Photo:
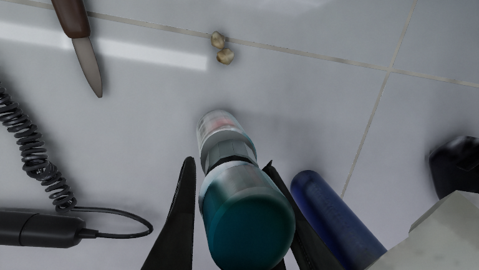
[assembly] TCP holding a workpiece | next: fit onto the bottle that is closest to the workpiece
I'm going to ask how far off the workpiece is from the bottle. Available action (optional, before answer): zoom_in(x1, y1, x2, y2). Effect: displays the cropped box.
zoom_in(170, 100, 340, 270)
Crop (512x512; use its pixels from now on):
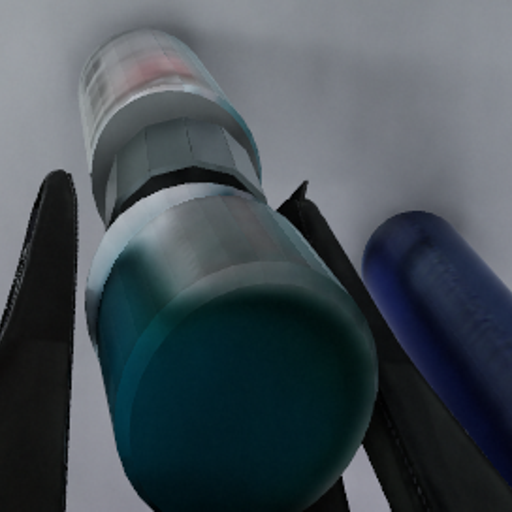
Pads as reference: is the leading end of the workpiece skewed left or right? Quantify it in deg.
Right, 2 deg
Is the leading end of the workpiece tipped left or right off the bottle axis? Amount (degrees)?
Left, 6 deg
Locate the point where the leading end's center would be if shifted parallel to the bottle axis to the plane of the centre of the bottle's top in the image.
x=186, y=241
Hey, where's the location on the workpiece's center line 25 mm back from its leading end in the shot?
x=241, y=431
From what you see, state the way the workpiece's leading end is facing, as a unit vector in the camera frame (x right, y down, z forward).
[-0.22, -0.30, 0.93]
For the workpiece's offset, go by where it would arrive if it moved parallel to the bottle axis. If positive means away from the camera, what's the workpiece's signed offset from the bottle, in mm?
+1 mm
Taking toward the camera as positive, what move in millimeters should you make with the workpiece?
1 mm
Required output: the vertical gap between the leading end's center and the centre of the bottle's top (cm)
1.9 cm
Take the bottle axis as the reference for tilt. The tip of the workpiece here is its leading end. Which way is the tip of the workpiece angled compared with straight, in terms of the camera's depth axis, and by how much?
Away from the camera, 2°
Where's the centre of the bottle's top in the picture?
x=190, y=236
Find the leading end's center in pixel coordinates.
x=198, y=309
